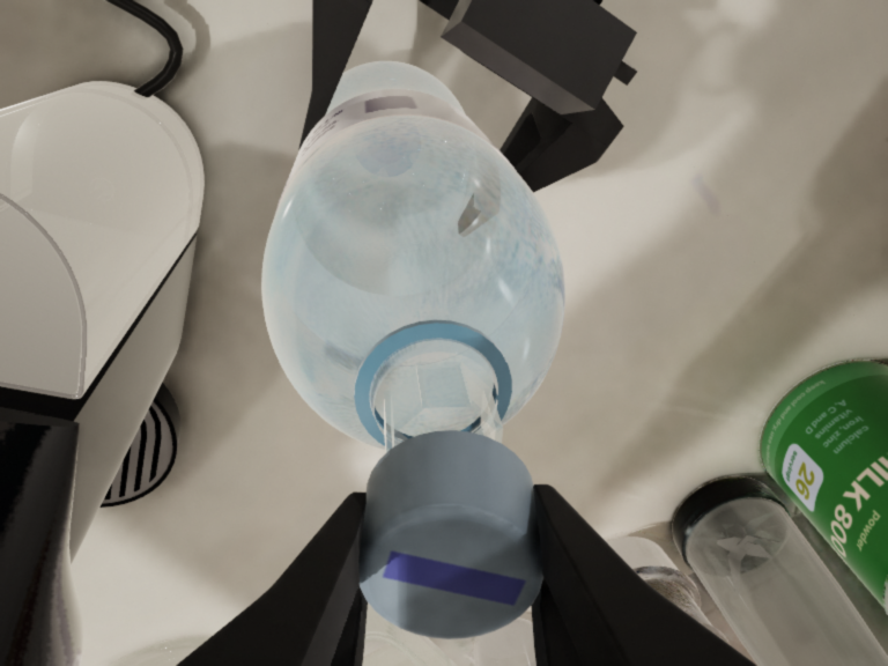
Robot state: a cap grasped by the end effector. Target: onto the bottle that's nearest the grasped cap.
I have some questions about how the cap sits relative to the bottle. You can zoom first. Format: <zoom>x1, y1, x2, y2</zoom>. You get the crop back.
<zoom>300, 360, 590, 650</zoom>
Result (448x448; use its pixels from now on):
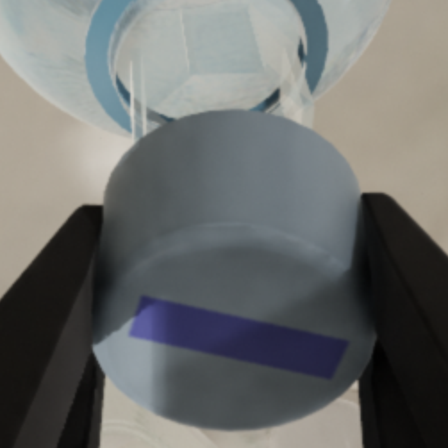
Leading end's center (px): (232, 214)
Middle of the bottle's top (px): (223, 138)
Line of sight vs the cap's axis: 42°
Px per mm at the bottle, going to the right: 8.5
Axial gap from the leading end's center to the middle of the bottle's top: 11 mm
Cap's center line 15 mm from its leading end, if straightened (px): (251, 319)
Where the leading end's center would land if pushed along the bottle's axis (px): (221, 152)
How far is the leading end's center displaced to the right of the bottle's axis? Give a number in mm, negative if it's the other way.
-1
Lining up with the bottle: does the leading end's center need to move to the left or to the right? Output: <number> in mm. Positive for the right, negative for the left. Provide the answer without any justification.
1
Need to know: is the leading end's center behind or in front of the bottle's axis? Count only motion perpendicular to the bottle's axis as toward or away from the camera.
Behind
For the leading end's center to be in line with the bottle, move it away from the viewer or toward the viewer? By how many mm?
Toward, 2 mm
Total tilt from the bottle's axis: 7°
